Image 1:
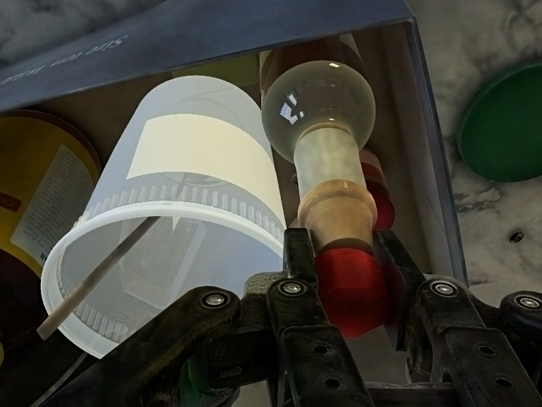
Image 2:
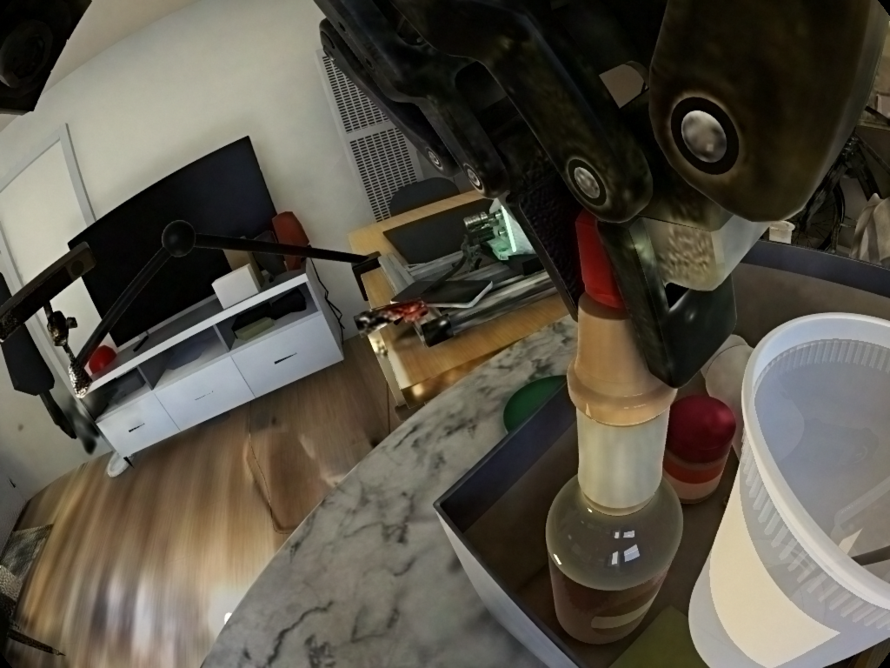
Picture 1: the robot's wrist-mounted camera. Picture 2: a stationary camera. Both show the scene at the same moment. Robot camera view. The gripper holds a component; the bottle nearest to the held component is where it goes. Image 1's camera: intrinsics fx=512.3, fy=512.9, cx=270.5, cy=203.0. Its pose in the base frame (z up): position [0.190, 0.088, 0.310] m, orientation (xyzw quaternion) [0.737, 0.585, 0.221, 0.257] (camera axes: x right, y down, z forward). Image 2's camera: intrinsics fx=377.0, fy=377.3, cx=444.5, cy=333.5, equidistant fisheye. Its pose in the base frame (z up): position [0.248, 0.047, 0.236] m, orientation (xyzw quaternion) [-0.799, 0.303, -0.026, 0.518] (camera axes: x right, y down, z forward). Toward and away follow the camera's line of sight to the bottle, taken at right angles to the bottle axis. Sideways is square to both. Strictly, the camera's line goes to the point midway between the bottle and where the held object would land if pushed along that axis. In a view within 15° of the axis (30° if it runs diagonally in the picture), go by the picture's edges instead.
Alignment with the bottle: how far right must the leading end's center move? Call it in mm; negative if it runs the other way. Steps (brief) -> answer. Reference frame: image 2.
Leading end at (640, 282), bottle at (620, 297)
Gap along the axis ≈ 1.9 mm
Pushed straight on, it lands at (640, 290)
Its miss has a component of 20.9 px right
Scale that way ≈ 4.73 px/mm
Offset = 20.9 / 4.73 = 4.4 mm
Answer: -4.4

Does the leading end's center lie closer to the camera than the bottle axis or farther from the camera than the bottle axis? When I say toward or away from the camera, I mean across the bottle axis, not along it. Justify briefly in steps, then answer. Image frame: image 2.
Image 2: leading end at (640, 282), bottle at (620, 297)
Image 1: leading end at (341, 274), bottle at (345, 258)
Let g be the gap along the axis, d the offset away from image 2's camera, and s the offset to the right in image 2
s ≈ 4.4 mm
In image 2 it looks 2.9 mm out along the axis: 0.89 g + 0.45 d - 0.01 s = 2.9
In image 1 it looks -2.1 mm across the axis (right is positive): 0.56 d - 0.83 s = -2.1
Solving: g = 1.9 mm, d = 2.8 mm
Answer: Farther
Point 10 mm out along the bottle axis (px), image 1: (350, 283)
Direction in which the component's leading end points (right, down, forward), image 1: [-0.02, -0.65, 0.76]
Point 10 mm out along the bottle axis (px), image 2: (616, 251)
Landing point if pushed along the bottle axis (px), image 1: (340, 270)

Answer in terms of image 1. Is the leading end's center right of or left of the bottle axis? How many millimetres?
2.1 mm left

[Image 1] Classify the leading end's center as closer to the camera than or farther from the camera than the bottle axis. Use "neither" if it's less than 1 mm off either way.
Farther

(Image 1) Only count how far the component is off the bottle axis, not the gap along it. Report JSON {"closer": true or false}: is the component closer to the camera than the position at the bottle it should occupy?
{"closer": false}
